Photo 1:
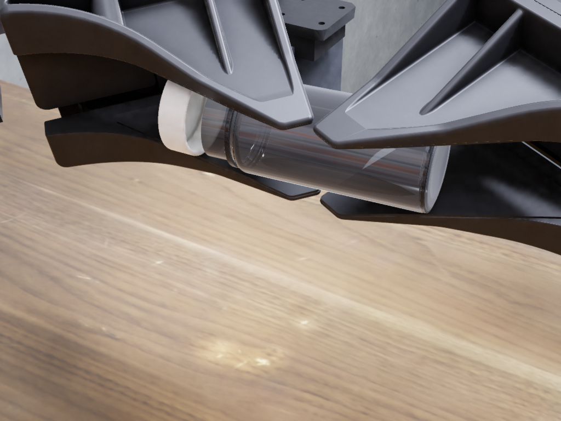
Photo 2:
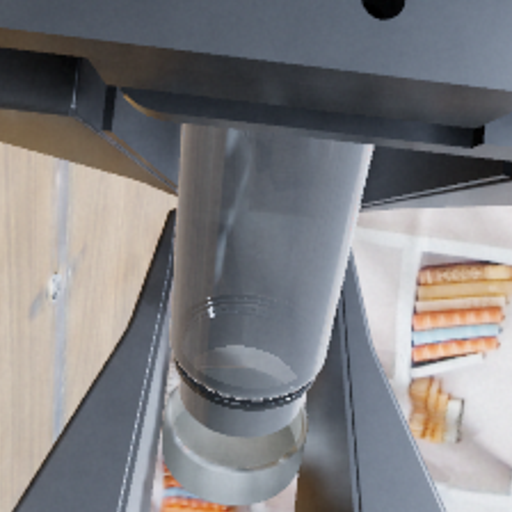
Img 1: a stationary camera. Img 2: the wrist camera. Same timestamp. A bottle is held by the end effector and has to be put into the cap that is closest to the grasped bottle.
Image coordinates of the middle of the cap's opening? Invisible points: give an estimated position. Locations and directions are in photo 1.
[206, 110]
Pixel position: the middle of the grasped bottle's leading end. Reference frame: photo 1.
[218, 117]
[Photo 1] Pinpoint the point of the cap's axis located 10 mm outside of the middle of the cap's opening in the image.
[229, 116]
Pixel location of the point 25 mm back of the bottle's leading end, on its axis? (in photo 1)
[280, 130]
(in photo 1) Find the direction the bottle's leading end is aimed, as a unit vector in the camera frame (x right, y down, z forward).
[-0.93, -0.22, 0.31]
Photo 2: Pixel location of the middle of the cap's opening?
[236, 412]
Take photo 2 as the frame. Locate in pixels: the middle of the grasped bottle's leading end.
[241, 387]
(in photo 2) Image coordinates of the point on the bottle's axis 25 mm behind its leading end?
[253, 304]
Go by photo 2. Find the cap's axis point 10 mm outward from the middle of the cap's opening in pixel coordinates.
[241, 380]
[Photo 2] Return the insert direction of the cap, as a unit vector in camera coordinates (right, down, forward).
[-0.12, 0.90, 0.41]
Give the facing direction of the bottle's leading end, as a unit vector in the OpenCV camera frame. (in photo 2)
[-0.12, 0.88, 0.46]
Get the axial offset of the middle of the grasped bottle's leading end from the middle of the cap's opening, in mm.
6.2
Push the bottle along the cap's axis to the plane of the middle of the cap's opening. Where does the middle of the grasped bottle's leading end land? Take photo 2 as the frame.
[238, 406]
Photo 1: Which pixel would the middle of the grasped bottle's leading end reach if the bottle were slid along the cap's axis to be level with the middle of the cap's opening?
[204, 113]
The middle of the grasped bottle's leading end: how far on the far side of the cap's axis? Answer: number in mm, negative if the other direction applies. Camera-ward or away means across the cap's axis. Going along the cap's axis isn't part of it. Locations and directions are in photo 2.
+1.9
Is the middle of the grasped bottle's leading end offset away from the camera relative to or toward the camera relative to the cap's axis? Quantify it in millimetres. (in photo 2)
1.9 mm away
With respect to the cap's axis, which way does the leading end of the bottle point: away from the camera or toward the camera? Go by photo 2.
Away
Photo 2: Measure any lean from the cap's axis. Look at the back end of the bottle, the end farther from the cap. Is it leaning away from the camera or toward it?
Toward it
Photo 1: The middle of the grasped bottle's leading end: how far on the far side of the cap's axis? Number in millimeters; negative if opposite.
-1.5
